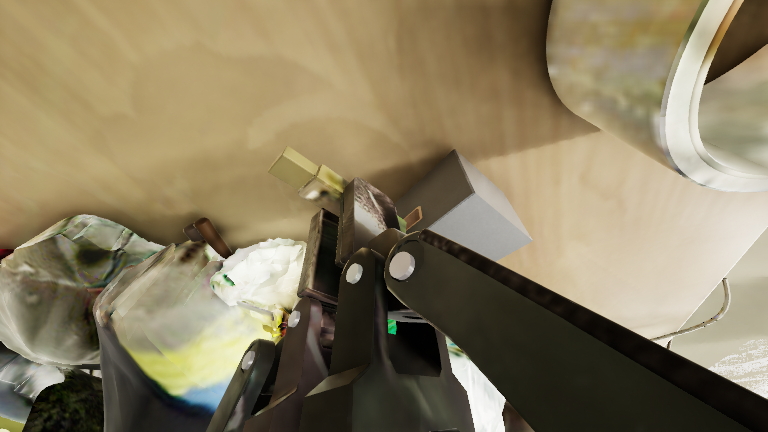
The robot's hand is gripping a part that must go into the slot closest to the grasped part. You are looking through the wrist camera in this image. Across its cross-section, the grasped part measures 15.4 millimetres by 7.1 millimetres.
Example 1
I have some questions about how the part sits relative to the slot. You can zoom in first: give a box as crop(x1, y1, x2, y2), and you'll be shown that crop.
crop(280, 130, 490, 340)
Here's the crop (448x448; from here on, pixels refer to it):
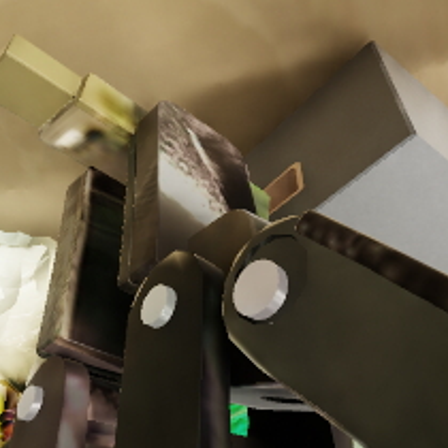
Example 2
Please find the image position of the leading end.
(242, 219)
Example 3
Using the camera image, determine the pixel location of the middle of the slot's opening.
(270, 198)
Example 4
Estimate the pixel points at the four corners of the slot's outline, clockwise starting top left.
(245, 207), (294, 165), (298, 189), (246, 231)
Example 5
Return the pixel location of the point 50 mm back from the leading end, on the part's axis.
(27, 84)
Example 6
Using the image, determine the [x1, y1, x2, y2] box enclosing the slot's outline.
[245, 165, 298, 231]
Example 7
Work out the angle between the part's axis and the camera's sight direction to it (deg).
54.6 deg
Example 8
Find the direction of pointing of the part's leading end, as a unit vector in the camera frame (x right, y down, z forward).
[0.71, 0.47, 0.52]
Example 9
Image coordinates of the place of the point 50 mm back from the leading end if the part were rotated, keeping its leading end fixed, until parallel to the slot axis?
(21, 88)
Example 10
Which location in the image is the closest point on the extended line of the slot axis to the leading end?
(259, 191)
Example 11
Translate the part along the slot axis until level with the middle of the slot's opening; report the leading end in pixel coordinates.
(253, 226)
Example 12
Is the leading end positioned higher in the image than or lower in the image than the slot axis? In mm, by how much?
Lower, 6.9 mm
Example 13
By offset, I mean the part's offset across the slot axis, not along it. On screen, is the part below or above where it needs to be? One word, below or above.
below
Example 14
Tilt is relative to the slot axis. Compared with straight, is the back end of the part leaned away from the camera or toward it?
Toward the camera
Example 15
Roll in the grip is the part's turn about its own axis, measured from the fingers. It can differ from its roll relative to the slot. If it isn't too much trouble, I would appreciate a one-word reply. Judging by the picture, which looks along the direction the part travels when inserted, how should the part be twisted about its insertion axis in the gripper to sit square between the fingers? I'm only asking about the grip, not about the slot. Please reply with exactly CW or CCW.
CCW
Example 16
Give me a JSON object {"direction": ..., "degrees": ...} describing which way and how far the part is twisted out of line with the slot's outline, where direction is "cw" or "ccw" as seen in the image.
{"direction": "cw", "degrees": 13.2}
